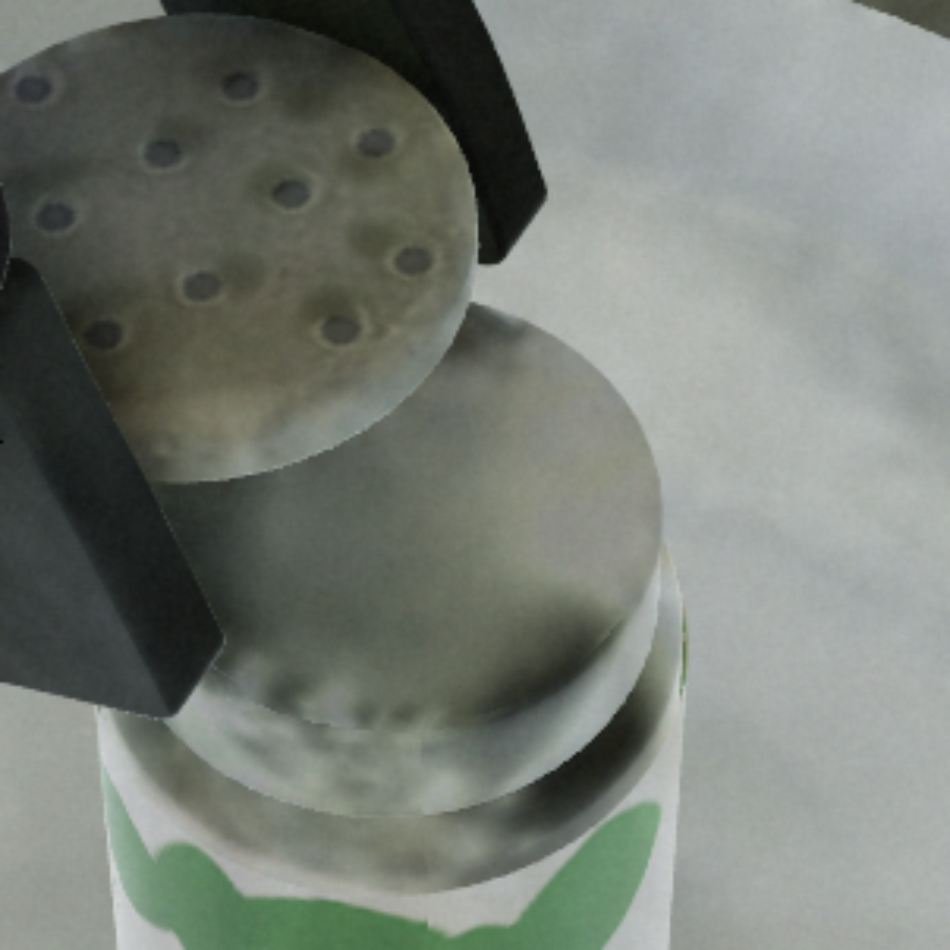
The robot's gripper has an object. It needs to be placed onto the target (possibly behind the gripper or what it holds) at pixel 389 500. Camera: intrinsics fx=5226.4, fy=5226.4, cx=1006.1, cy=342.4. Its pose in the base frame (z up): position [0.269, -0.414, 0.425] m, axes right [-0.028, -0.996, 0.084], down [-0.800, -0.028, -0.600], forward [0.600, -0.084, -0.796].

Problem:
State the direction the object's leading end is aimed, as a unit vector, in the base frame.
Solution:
[-0.04, -0.04, -1.00]
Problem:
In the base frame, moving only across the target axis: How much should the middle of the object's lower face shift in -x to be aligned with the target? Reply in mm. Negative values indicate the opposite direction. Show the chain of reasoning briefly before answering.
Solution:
Move right ≈ 13.3 mm, along [0.09, -1.00, 0.00]
Move away from the camera ≈ 4.8 mm, along [1.00, 0.09, 0.00]
x: 13.3 × 0.09 + 4.8 × 1.0 = 6.0 mm
Answer: -6.0
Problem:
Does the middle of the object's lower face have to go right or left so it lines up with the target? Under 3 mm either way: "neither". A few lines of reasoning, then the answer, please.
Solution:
Leading end at [192, 265], target at [389, 500]
Gap along the axis ≈ 35.8 mm
Pushed straight on, it lands at [211, 561]
Its miss has a component of 180.2 px left
Scale that way ≈ 13.59 px/mm
Offset = 180.2 / 13.59 = 13.3 mm
Answer: Right
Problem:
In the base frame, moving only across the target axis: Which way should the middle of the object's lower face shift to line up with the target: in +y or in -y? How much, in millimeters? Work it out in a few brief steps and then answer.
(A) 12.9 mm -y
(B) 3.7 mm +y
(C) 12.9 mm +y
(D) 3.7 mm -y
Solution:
Move right ≈ 13.3 mm, along [0.09, -1.00, 0.00]
Move away from the camera ≈ 4.8 mm, along [1.00, 0.09, 0.00]
y: 13.3 × -1.0 + 4.8 × 0.09 = -12.9 mm
Answer: A
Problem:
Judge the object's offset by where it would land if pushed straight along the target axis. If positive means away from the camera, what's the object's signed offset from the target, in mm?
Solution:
-4.8 mm
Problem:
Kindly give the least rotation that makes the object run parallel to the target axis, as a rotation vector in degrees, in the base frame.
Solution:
[2, -2, 0]
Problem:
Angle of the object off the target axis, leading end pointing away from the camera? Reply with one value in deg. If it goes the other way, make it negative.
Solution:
-3
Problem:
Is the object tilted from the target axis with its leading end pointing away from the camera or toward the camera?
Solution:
Toward
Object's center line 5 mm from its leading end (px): [186, 217]
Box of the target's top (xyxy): [113, 285, 661, 730]
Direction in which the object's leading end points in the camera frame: [-0.04, 0.63, 0.77]
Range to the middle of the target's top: 39.3 cm
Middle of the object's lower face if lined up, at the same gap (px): [384, 202]
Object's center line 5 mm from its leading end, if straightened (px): [189, 219]
